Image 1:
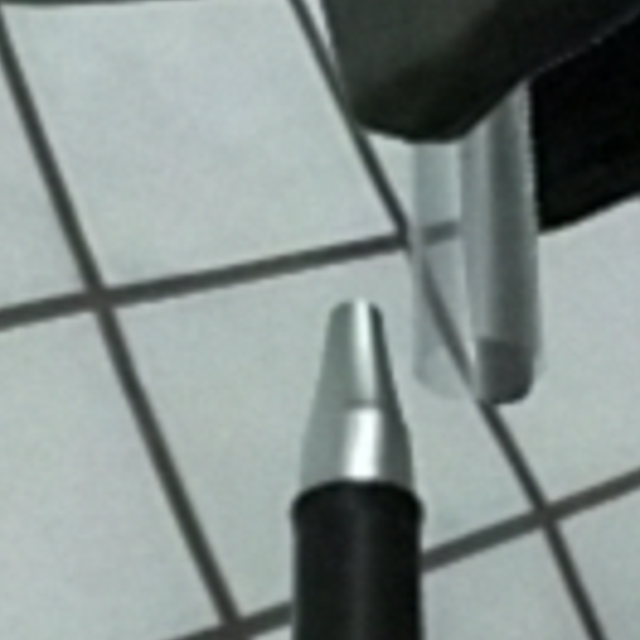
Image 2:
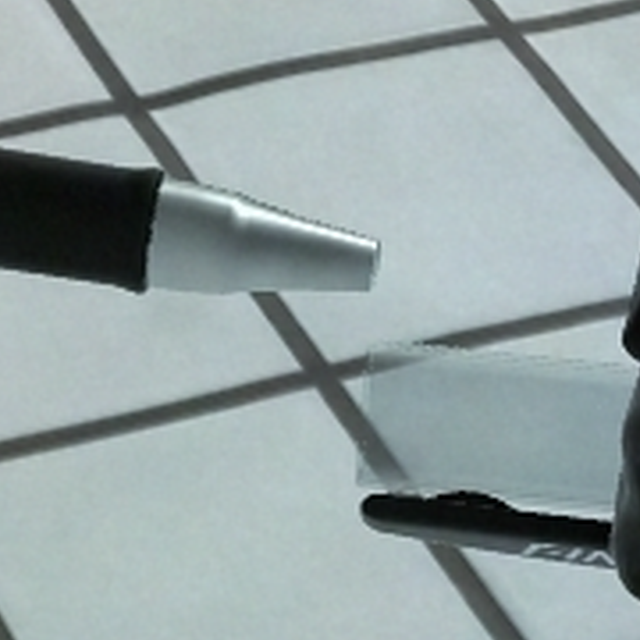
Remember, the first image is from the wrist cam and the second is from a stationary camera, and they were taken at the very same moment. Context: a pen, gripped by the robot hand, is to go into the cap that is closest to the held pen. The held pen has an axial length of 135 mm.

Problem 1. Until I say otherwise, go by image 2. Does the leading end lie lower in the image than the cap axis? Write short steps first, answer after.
Leading end at [378, 266], cap at [363, 413]
Gap along the axis ≈ 0.4 mm
Pushed straight in, it lands at [385, 267]
Its miss has a component of 147.8 px toward the top of the picture
Scale that way ≈ 15.02 px/mm
Offset = 147.8 / 15.02 = 9.8 mm
Final answer: No
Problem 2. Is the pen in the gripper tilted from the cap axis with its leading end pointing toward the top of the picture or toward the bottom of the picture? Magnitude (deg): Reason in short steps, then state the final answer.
Leading end at [378, 266]
20 mm back along its center line: [87, 221]
If it were straight, that would be at [85, 239]
The difference has a component of 17.3 px toward the top of the picture
At about 14.77 px/mm, that's 17.3 / 14.77 = 1.2 mm
Its tail end leans asin(1.2 / 20) = 3° that way, so its leading end points toward the bottom of the picture
Final answer: 3 deg down
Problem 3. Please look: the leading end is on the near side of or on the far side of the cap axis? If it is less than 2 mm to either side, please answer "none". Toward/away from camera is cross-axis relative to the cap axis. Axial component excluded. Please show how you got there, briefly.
Image 2: leading end at [378, 266], cap at [363, 413]
Image 1: leading end at [355, 311], cap at [479, 370]
Let g be the gap along the axis, d the offset away from image 2's camera, and s the offset downward in image 2
s ≈ -9.8 mm
In image 2 it looks 0.0 mm out along the axis: 1.0 g - 0.05 d = 0.0
In image 1 it looks -8.3 mm across the axis (right is positive): -1.0 d - 0.02 s = -8.3
Solving: g = 0.4 mm, d = 8.5 mm
Final answer: Far side
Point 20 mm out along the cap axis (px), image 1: [490, 624]
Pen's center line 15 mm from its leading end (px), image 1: [356, 503]
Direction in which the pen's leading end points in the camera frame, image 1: [-0.02, -0.78, 0.62]
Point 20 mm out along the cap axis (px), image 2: [63, 384]
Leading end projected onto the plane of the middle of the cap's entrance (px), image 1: [355, 306]
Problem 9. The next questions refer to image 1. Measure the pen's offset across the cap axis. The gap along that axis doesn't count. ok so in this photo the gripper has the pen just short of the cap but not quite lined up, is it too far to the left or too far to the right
too far to the left
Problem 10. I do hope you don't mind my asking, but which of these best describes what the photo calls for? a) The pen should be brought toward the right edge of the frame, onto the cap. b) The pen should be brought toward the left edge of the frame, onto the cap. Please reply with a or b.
a
